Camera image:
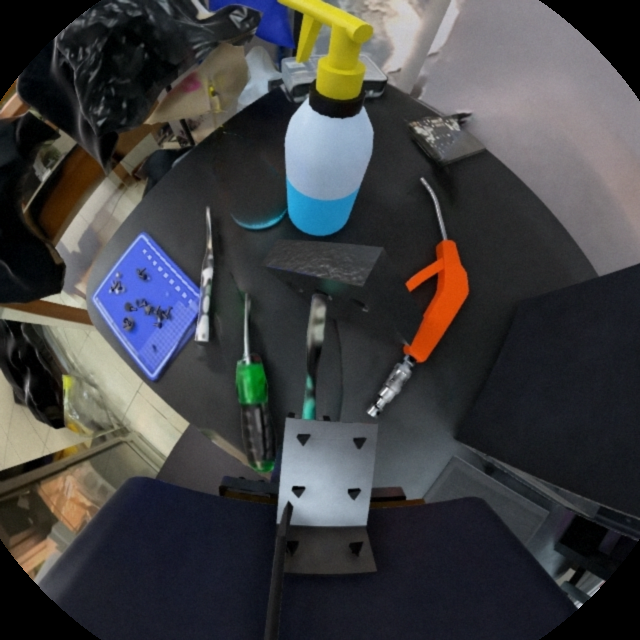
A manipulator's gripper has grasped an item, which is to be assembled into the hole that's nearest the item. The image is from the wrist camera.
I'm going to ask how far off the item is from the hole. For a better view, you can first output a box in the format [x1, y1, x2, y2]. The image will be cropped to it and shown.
[250, 280, 360, 390]
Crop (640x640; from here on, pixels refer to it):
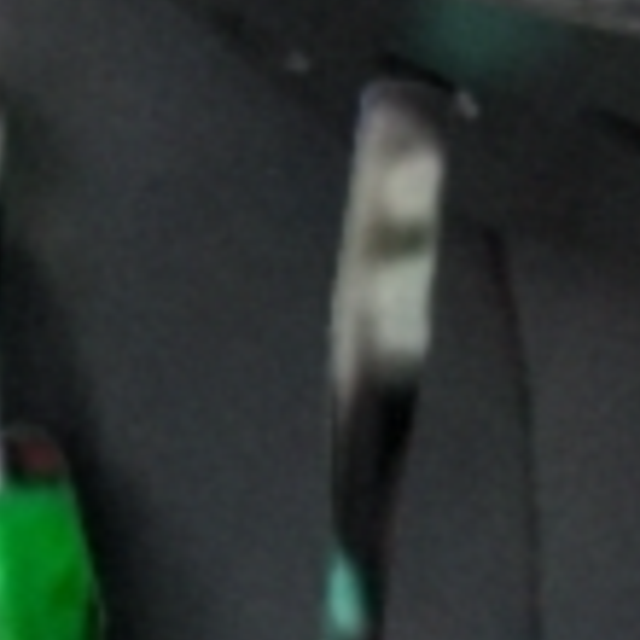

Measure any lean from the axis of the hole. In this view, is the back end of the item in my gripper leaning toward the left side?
No

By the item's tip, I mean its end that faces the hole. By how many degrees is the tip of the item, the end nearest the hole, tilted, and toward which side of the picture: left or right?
22° to the left

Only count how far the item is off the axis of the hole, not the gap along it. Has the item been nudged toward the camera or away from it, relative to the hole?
Toward it

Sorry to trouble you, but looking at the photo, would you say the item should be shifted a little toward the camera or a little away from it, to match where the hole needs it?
away

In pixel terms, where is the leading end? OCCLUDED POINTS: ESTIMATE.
(409, 92)

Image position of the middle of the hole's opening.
(424, 85)

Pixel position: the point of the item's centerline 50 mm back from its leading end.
(354, 498)

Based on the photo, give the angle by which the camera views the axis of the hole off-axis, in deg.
76°

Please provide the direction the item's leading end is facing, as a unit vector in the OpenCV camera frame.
[0.13, -0.97, 0.19]

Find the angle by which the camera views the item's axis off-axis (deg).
74°

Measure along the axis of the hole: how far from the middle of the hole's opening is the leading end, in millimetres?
4 mm

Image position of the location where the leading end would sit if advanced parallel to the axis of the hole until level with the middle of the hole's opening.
(425, 63)
